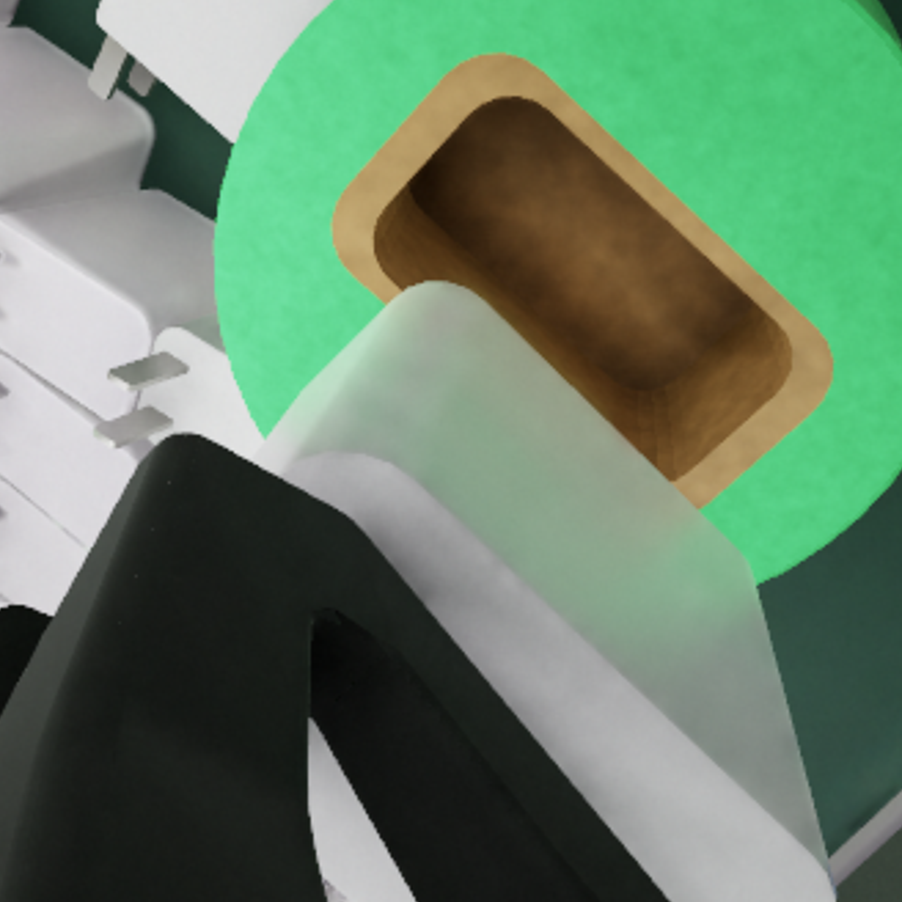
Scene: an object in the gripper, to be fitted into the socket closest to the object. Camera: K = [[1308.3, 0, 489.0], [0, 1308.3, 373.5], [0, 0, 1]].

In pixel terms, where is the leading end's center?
(521, 510)
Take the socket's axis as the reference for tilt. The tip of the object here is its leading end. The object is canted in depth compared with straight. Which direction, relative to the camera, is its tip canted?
Away from the camera
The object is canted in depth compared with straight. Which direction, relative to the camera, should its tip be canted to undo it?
Toward the camera
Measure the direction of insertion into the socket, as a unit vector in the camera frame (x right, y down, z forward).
[0.08, -0.38, 0.92]
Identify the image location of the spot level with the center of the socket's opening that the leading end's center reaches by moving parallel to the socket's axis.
(538, 375)
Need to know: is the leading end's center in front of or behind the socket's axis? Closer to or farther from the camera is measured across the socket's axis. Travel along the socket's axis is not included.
Behind
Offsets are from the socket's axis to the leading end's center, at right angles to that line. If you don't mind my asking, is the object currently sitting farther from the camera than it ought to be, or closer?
farther
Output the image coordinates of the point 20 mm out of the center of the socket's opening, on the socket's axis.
(580, 360)
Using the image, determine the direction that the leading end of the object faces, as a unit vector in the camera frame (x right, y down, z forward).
[0.08, -0.28, 0.96]
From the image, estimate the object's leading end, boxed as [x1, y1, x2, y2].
[262, 254, 780, 741]
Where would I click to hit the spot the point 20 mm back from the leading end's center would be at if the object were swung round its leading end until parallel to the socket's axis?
(508, 614)
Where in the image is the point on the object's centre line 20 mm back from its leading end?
(509, 593)
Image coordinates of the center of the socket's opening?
(583, 302)
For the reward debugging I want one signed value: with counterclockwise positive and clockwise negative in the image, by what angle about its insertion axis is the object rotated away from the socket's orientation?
-2°
